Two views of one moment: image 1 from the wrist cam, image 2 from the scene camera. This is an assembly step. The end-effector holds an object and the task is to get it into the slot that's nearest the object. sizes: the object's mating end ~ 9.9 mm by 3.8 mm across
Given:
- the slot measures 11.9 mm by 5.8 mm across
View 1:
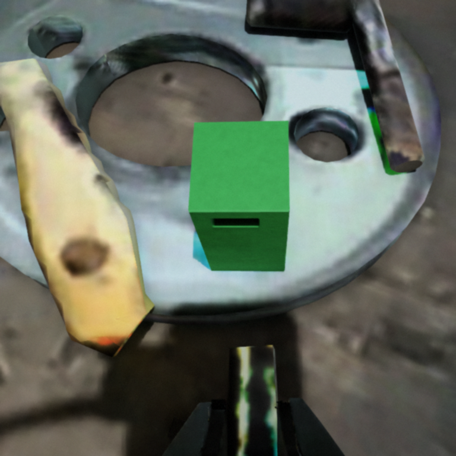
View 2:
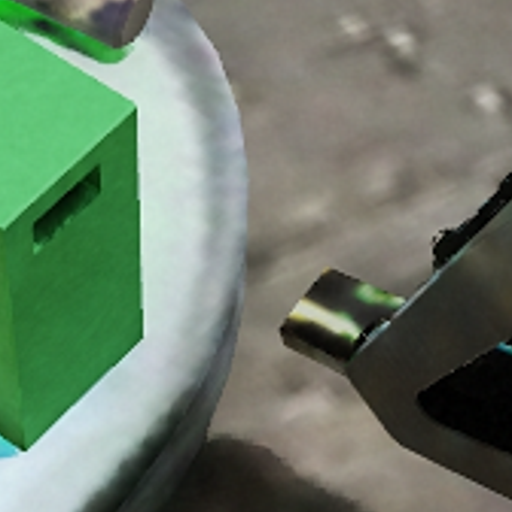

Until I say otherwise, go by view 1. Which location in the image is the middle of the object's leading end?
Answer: (252, 348)

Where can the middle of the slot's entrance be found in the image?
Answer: (235, 222)

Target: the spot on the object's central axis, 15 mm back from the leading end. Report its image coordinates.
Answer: (253, 421)

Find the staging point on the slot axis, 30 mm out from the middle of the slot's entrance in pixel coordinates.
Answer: (231, 346)

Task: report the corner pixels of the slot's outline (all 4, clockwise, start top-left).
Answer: (209, 218), (259, 218), (259, 227), (212, 227)

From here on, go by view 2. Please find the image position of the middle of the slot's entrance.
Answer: (67, 208)

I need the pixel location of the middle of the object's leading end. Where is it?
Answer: (304, 305)

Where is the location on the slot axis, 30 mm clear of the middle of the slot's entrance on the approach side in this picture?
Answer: (273, 342)

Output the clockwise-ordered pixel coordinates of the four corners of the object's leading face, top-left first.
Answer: (326, 264), (332, 284), (283, 346), (276, 327)

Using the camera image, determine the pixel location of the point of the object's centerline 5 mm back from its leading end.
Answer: (342, 323)

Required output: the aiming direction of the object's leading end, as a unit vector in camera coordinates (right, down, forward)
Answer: [-0.72, -0.37, 0.58]

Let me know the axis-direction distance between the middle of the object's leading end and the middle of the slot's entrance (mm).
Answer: 30.6 mm

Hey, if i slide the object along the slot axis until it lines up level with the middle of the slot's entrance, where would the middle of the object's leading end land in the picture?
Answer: (92, 170)

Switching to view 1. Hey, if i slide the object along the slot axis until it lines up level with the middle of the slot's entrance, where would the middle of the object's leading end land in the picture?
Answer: (254, 218)

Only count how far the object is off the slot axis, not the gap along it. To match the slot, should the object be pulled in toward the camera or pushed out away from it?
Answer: Pushed out

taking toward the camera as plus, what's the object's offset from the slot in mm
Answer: +2.7 mm

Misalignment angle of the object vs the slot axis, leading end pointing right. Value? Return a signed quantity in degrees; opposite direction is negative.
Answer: -1

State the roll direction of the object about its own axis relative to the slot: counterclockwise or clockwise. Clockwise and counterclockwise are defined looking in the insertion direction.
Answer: Counterclockwise

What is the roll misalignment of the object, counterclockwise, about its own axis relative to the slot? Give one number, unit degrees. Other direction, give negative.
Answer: 8

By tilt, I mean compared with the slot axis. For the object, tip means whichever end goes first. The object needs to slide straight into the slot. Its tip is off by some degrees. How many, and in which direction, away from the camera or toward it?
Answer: 10 degrees, away from the camera.
